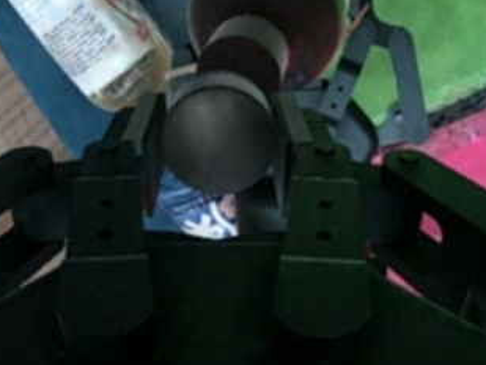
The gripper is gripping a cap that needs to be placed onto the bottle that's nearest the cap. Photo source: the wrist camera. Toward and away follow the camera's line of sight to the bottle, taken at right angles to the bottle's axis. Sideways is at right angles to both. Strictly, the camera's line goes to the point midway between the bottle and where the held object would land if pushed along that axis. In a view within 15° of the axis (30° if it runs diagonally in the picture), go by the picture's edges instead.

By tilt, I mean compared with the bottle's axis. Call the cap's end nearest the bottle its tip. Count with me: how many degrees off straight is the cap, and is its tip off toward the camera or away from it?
20 degrees, away from the camera.
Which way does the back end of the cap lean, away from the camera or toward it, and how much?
Toward the camera, 20 degrees.
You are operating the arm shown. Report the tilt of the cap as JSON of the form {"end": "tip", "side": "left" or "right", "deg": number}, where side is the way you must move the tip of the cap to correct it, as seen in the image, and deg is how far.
{"end": "tip", "side": "right", "deg": 7}
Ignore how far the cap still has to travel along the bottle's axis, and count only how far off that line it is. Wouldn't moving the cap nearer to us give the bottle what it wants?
Yes
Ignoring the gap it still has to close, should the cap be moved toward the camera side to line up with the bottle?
Yes
